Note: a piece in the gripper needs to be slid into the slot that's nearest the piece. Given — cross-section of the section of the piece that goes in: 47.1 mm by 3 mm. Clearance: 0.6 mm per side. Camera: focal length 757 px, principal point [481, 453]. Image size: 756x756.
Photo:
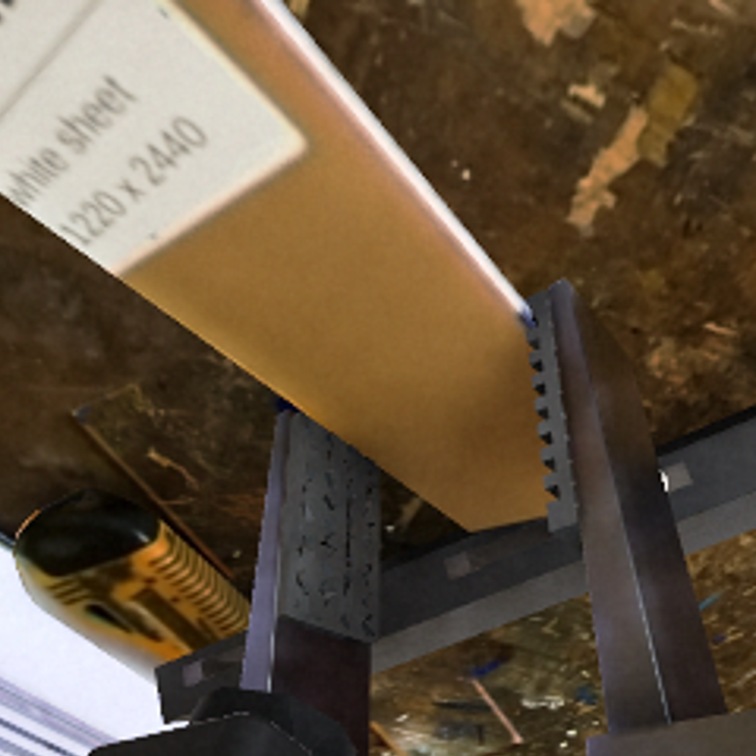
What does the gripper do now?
Swing the piece's rear end 14° right and 16° down in the image, pivoting on its leading end. Roll it 15° counterclockwise, as seen from its rear end. Move the piece 3.2 mm left and 1.1 mm down in the image. Then push it straight in.
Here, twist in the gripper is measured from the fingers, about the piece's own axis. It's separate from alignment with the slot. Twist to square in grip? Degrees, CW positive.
-6°
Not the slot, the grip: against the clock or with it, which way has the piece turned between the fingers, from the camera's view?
with
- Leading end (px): [563, 508]
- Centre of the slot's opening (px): [562, 523]
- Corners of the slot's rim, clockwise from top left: [466, 552], [658, 473], [666, 490], [471, 569]
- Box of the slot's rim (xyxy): [466, 473, 666, 569]
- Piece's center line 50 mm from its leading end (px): [424, 381]
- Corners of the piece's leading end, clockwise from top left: [472, 521], [668, 479], [668, 492], [471, 533]
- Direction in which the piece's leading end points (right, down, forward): [0.54, 0.48, 0.69]
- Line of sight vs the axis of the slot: 17°
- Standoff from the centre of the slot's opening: 11.7 mm
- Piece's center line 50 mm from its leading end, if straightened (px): [483, 449]
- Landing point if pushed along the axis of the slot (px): [575, 517]
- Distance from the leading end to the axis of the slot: 3.4 mm
